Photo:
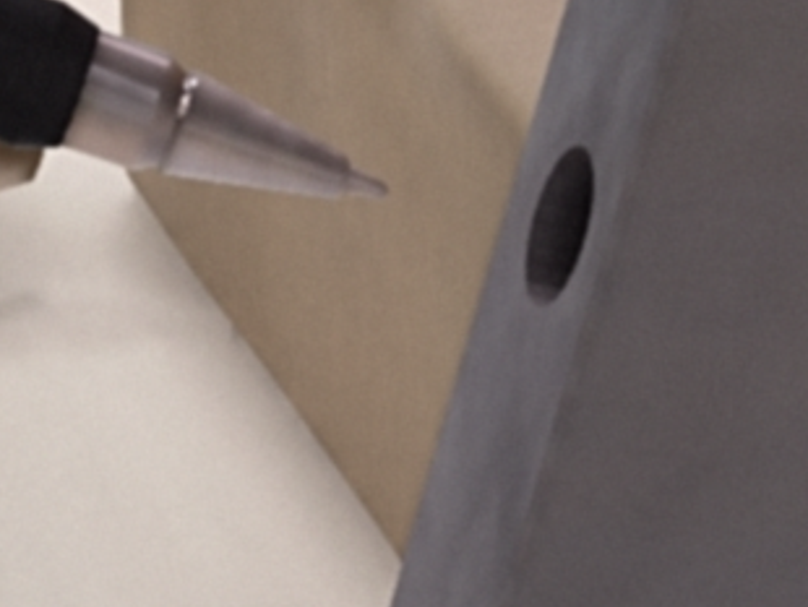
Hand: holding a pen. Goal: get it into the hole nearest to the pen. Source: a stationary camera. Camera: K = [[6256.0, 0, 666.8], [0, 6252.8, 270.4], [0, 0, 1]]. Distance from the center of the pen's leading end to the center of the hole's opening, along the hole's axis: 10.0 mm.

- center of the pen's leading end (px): [386, 192]
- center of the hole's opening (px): [559, 226]
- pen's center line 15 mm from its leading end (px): [178, 121]
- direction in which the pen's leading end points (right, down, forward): [0.94, 0.32, 0.15]
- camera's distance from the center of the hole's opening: 42.4 cm
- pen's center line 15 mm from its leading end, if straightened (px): [182, 139]
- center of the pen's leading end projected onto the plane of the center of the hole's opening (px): [520, 227]
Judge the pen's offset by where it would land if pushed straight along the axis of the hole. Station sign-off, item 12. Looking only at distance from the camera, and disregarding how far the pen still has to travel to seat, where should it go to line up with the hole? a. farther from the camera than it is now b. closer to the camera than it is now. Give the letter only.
b
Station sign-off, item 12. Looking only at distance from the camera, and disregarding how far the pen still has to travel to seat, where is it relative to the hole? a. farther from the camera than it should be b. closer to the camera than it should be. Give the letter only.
a
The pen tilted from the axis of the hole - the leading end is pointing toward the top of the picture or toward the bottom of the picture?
down
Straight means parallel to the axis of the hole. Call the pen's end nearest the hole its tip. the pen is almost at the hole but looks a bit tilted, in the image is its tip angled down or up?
its tip is angled down.
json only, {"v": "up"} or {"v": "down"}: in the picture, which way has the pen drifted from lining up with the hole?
{"v": "down"}
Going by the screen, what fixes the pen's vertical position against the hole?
Bring it higher
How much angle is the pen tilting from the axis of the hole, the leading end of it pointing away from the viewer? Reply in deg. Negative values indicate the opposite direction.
-12
